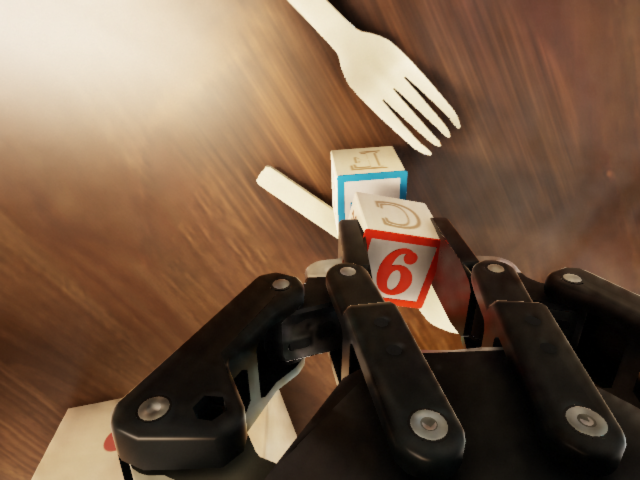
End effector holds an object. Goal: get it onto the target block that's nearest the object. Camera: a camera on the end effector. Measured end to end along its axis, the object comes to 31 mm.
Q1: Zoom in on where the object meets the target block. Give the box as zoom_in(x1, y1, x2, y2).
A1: zoom_in(260, 120, 440, 300)
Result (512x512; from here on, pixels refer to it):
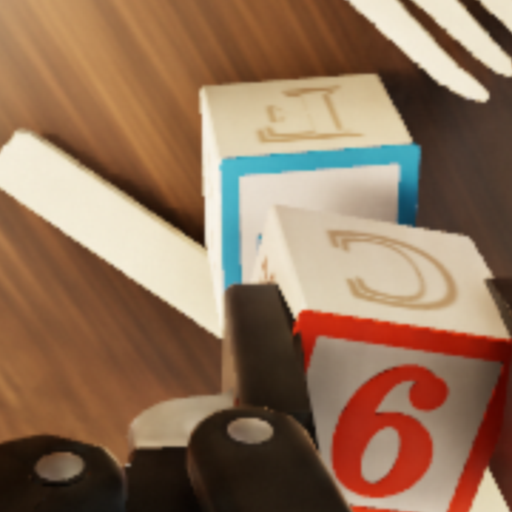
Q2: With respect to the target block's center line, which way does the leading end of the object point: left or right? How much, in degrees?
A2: right, 1°
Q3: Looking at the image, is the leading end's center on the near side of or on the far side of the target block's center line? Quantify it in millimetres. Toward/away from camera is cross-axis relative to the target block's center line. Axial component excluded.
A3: far side, 6.4 mm
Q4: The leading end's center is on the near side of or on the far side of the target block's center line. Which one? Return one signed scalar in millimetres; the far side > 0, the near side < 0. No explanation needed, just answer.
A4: +6.4
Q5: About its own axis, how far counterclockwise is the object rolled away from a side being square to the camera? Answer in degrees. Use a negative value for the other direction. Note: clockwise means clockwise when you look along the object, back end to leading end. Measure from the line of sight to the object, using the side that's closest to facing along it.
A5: -29
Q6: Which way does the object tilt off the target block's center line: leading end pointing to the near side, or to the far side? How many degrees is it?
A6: 0°
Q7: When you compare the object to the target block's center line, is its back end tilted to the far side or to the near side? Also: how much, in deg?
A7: 0°
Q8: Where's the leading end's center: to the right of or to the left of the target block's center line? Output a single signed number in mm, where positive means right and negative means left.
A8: +0.5
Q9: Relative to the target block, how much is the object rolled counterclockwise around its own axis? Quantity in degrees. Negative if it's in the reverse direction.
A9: -15
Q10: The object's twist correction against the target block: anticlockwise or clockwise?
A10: The twist correction is anticlockwise.
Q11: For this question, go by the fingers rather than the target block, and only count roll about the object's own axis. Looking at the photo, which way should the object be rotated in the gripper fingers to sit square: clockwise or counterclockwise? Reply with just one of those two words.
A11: counterclockwise
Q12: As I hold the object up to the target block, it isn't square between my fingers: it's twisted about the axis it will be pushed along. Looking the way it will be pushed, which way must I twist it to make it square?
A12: Counterclockwise
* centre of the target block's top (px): (317, 242)
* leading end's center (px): (344, 311)
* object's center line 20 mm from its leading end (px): (366, 386)
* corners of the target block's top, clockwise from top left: (213, 159), (420, 144), (414, 318), (222, 333)
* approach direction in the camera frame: [-0.04, -0.50, 0.87]
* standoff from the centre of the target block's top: 10.5 mm
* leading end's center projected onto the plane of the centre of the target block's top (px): (332, 277)
